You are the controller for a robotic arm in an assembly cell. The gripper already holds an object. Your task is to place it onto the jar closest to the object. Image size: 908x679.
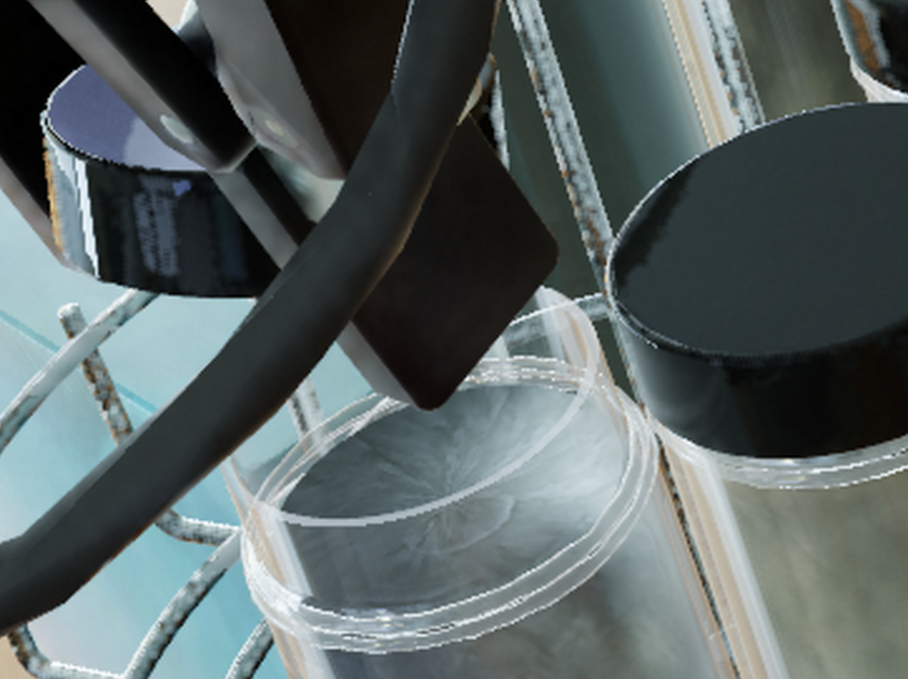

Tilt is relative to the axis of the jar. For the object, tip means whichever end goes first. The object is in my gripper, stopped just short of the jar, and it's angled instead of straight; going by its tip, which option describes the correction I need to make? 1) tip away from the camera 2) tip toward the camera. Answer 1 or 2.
1

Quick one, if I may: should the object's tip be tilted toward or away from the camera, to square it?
Away

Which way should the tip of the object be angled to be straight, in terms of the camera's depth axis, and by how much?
Away from the camera, 9°

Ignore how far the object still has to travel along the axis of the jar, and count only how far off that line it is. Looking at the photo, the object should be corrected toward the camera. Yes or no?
No

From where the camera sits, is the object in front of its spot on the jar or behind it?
in front

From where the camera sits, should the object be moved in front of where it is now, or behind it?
behind

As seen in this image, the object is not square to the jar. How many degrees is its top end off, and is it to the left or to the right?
13 degrees, to the right

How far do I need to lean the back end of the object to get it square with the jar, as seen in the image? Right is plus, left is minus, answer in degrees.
-13°

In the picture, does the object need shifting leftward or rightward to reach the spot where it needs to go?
It needs shifting rightward.

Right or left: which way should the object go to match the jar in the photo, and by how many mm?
Right, 5 mm
